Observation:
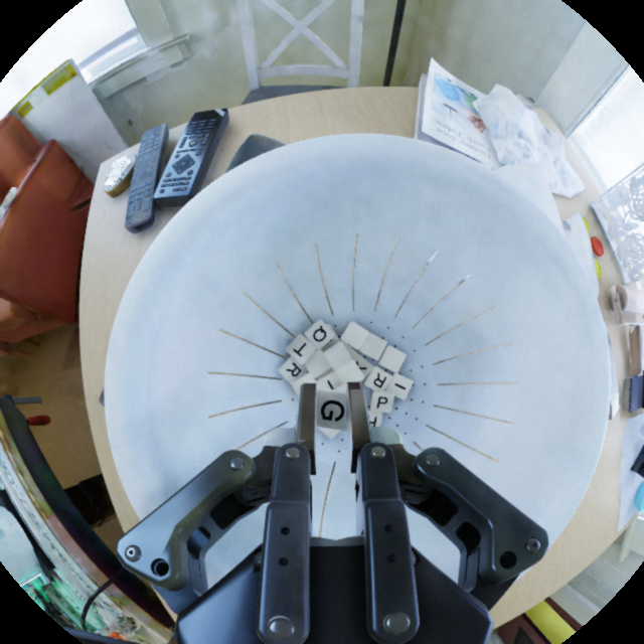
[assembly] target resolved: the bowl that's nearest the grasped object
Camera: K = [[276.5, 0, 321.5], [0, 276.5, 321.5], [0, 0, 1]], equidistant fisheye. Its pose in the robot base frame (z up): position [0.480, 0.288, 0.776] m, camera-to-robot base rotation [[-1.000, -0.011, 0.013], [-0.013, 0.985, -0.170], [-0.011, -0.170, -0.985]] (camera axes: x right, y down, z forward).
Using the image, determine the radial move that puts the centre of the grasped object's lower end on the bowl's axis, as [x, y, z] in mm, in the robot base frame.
[-26.4, -4.1, 0.0]
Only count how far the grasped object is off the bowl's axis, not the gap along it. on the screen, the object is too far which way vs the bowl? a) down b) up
a
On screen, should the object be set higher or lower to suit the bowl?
higher
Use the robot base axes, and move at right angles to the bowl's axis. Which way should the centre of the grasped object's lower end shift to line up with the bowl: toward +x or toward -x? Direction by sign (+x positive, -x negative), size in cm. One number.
-2.6
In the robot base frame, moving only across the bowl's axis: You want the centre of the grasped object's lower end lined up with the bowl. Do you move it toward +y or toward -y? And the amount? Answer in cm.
-y, 0.4 cm
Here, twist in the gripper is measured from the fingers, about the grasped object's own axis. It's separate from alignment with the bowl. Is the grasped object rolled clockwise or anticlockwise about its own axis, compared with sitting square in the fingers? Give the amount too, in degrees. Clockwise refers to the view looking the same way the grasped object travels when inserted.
clockwise, 11°
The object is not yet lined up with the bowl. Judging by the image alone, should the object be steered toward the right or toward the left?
Toward the right
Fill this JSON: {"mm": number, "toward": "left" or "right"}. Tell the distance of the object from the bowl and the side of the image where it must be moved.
{"mm": 26, "toward": "right"}
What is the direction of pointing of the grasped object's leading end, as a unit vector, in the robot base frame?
[0.00, -0.04, -1.00]
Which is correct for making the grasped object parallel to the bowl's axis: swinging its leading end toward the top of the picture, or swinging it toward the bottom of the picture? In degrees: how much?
Can't tell exactly from this view: somewhere between 15° up and 16° down. A closer look or another angle would help.
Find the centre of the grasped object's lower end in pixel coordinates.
(332, 408)
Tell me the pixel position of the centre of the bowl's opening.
(375, 396)
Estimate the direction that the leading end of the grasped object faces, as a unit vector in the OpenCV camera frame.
[0.01, 0.13, 0.99]
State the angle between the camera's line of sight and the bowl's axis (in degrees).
12°
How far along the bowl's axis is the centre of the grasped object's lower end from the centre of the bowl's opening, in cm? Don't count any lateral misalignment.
Hard to tell from nearly end-on: probably 2 to 3.8 cm. A side view would help.
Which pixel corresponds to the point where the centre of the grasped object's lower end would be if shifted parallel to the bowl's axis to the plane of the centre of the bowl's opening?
(331, 403)
